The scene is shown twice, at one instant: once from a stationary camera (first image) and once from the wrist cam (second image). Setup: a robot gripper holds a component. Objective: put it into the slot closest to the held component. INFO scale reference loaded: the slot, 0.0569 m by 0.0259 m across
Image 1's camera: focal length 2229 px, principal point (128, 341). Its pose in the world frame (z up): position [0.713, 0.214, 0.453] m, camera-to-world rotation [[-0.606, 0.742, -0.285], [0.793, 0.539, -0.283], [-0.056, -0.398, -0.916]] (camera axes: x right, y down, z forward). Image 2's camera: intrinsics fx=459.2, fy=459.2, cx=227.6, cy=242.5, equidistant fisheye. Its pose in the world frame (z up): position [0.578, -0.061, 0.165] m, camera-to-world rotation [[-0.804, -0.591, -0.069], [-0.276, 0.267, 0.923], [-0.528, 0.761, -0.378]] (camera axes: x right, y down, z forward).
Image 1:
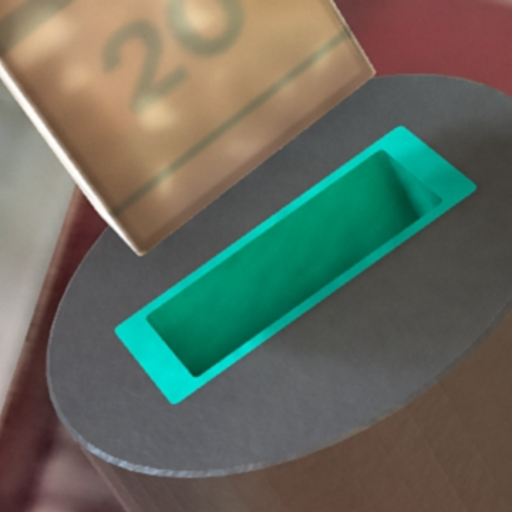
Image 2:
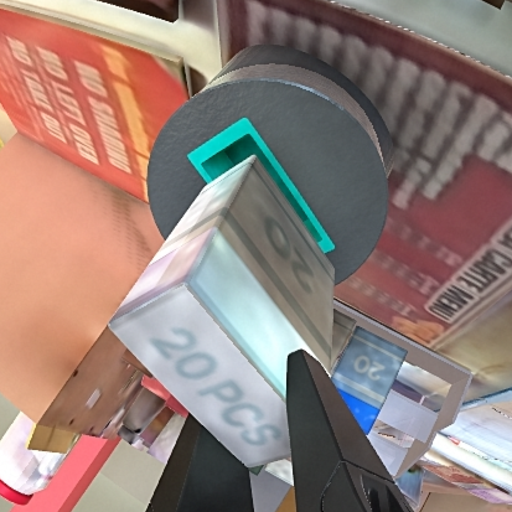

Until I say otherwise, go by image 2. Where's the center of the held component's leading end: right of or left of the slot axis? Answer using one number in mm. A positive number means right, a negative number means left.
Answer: 6
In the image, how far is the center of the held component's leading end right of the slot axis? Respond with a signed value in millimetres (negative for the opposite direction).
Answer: 6
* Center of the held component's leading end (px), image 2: (271, 228)
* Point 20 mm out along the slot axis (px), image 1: (245, 184)
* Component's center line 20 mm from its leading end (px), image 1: (181, 64)
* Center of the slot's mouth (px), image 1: (290, 260)
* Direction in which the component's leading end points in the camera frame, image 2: [0.21, -0.46, 0.86]
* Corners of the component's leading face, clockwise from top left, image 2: (203, 186), (254, 153), (335, 269), (284, 294)
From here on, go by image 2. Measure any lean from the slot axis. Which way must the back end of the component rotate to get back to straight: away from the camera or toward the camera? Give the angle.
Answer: Away from the camera, 4°
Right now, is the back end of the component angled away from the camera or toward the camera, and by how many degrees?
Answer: Toward the camera, 4 degrees
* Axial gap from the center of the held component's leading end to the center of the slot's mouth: 24 mm
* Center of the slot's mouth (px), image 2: (262, 202)
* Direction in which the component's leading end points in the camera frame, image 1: [0.51, 0.68, 0.53]
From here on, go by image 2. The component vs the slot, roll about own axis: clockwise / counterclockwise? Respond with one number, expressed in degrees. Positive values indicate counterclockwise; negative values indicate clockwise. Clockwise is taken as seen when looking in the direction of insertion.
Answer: 1
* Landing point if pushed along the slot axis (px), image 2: (279, 200)
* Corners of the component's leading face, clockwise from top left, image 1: (96, 211), (323, 35), (378, 73), (140, 258)
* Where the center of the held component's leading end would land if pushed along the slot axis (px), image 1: (289, 237)
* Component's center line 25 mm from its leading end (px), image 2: (261, 261)
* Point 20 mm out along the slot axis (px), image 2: (254, 224)
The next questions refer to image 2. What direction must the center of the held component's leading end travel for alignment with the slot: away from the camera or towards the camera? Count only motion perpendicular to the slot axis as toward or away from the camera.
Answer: Away
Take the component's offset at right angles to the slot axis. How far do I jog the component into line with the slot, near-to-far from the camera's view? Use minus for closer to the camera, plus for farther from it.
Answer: +3 mm
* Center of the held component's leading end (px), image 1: (234, 144)
